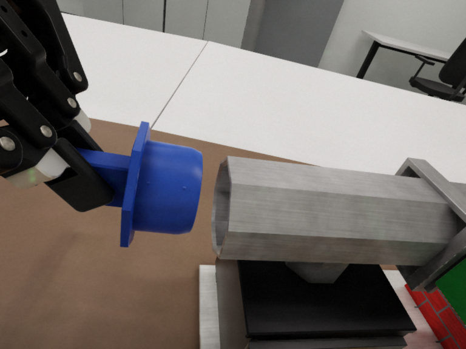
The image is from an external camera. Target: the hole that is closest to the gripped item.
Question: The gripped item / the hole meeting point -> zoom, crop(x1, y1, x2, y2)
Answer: crop(70, 70, 300, 300)
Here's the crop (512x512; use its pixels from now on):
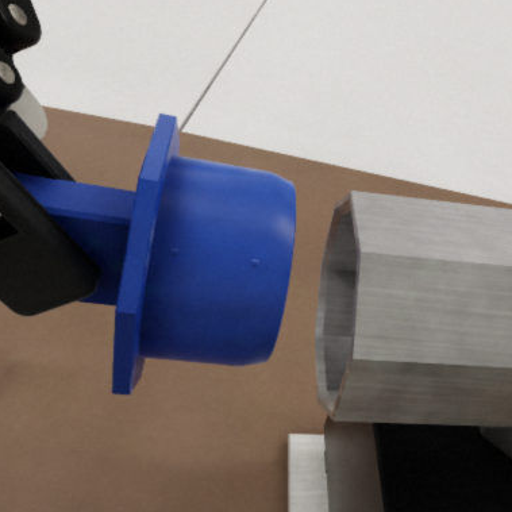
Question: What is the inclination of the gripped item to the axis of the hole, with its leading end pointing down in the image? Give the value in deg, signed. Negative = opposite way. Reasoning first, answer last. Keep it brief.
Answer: Leading end at (277, 270)
30 mm back along its center line: (153, 254)
If it were straight, that would be at (153, 260)
The difference has a component of 6.0 px up in the image
At about 4.15 px/mm, that's 6.0 / 4.15 = 1.4 mm
Its rear end leans asin(1.4 / 30) = 3° that way, so its leading end points down in the image
Final answer: 3
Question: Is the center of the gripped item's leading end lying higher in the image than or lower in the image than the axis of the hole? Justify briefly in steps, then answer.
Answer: Leading end at (277, 270), hole at (333, 302)
Gap along the axis ≈ 16.5 mm
Pushed straight in, it lands at (341, 276)
Its miss has a component of 26.7 px up in the image
Scale that way ≈ 3.79 px/mm
Offset = 26.7 / 3.79 = 7.0 mm
Final answer: Higher
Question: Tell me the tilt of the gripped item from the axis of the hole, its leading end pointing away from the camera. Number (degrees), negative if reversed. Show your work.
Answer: If it were straight, the gripped item would be seen about 85° from end-on
It's seen about 83° from end-on
Its rear end leans 85 - 83 = 2° closer to the camera, so its leading end points farther from the camera
Final answer: 2
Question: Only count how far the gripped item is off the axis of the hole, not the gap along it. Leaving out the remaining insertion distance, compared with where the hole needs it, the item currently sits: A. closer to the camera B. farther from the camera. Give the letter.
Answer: A
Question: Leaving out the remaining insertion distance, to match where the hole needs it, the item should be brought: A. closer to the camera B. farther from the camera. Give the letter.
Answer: B
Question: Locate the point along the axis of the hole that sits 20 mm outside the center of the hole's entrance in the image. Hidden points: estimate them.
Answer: (259, 296)
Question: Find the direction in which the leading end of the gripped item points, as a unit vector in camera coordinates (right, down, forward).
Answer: [0.96, 0.15, 0.25]
